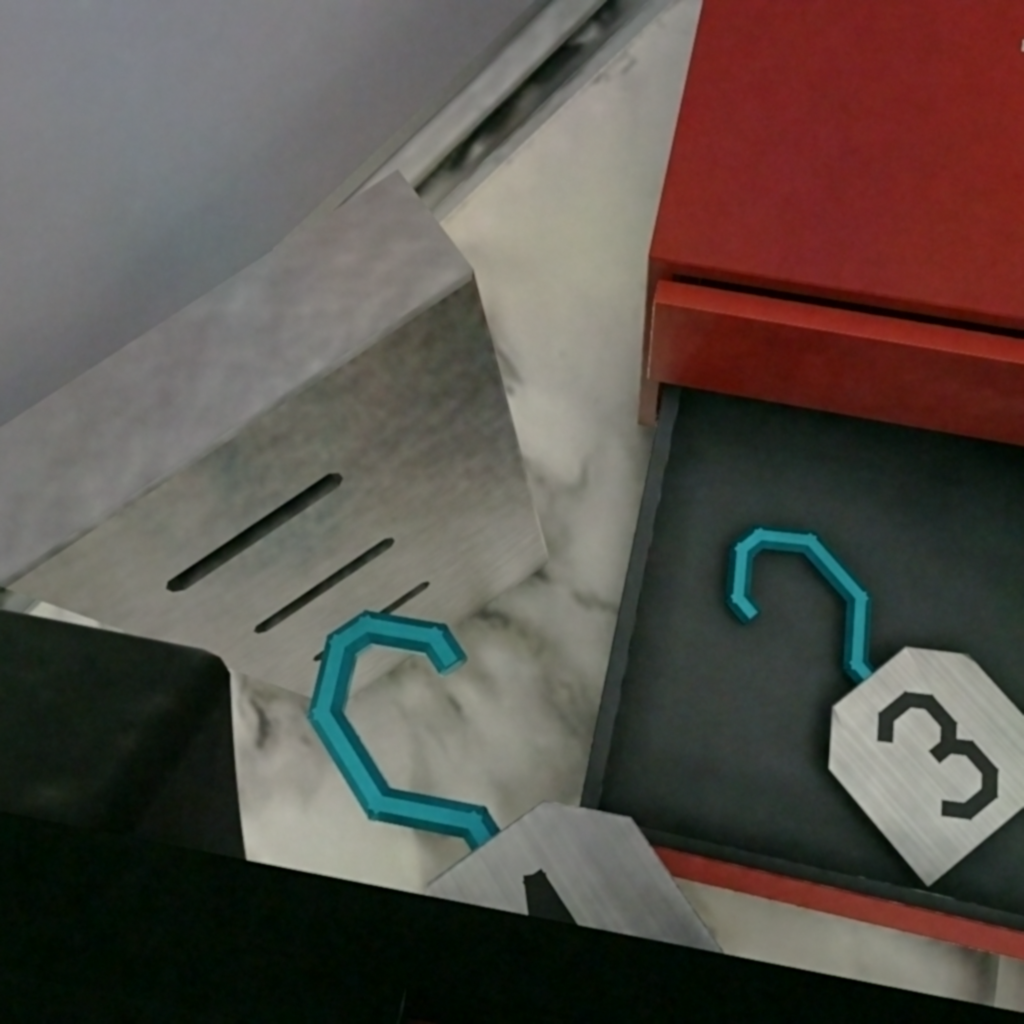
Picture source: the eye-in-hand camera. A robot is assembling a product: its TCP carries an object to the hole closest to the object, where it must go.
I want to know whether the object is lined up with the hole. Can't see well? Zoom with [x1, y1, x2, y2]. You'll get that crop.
[0, 430, 590, 1020]
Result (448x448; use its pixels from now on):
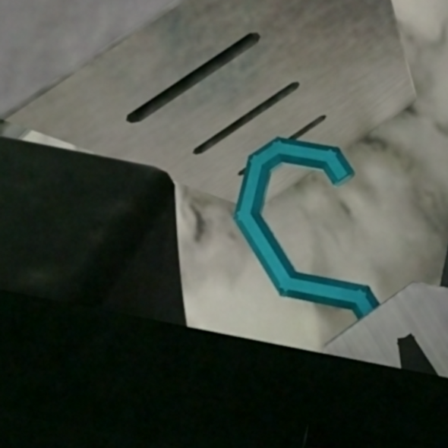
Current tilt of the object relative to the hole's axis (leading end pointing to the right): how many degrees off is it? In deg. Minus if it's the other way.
0
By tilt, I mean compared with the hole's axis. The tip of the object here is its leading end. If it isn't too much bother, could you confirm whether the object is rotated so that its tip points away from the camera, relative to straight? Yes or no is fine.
Yes
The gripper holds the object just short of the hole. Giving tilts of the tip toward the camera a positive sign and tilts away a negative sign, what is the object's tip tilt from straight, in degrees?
-3°
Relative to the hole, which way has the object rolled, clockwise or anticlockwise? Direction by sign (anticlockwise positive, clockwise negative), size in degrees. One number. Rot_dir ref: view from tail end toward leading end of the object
-2
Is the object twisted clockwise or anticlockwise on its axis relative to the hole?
clockwise
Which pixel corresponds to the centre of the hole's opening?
(246, 118)
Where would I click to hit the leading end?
(263, 147)
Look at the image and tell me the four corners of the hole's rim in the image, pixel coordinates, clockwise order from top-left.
(189, 151), (296, 79), (301, 86), (198, 156)
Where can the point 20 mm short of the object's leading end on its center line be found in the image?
(322, 238)
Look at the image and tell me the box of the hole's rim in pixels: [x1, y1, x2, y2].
[189, 79, 301, 156]
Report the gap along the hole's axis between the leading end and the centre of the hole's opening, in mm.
6.9
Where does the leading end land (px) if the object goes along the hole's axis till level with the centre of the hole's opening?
(244, 116)
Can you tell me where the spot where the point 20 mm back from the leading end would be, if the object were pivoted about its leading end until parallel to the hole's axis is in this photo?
(322, 238)
